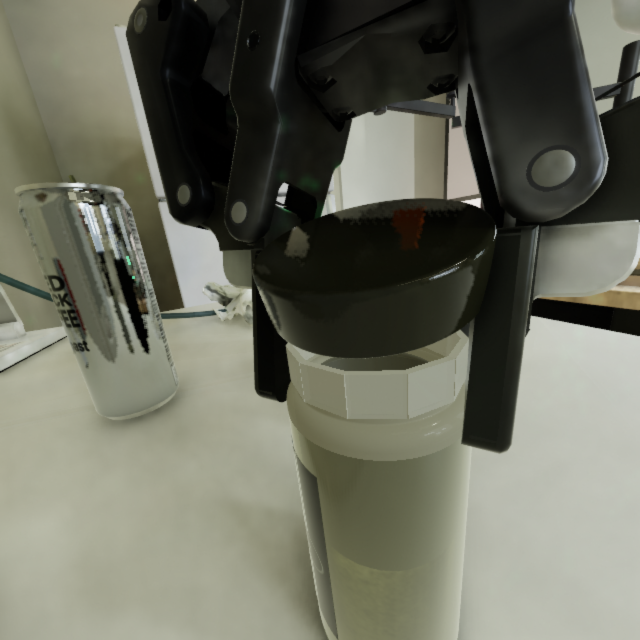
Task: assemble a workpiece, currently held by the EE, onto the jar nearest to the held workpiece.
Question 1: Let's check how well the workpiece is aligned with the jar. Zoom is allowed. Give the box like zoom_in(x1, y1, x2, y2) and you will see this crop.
zoom_in(220, 160, 610, 550)
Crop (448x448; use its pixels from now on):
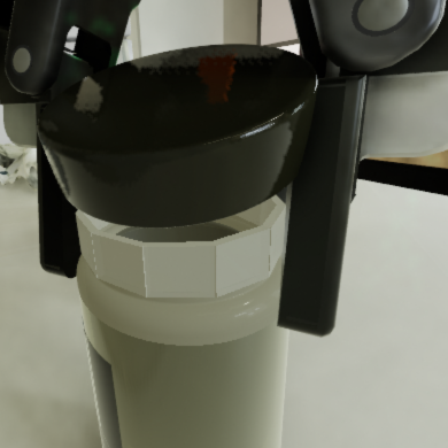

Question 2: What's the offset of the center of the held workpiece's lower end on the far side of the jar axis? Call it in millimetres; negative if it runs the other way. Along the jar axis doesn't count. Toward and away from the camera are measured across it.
0.6

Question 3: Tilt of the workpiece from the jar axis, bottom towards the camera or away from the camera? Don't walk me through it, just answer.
Away

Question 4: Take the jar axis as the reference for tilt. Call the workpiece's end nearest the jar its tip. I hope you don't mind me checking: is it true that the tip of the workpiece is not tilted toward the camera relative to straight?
Yes

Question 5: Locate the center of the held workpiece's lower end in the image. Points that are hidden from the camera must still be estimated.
[171, 145]

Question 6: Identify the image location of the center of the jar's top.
[174, 199]

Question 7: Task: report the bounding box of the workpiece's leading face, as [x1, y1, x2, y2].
[58, 96, 308, 228]

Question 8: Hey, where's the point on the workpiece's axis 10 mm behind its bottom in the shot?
[163, 95]

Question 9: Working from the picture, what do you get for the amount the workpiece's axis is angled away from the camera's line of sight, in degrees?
61

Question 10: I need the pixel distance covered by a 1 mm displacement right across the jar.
5.2

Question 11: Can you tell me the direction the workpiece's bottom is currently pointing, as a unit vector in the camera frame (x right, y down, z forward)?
[0.23, 0.80, 0.56]

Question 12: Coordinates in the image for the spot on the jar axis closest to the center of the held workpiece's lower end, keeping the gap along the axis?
[171, 146]

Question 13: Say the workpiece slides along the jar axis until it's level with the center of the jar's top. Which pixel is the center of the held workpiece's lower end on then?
[174, 198]
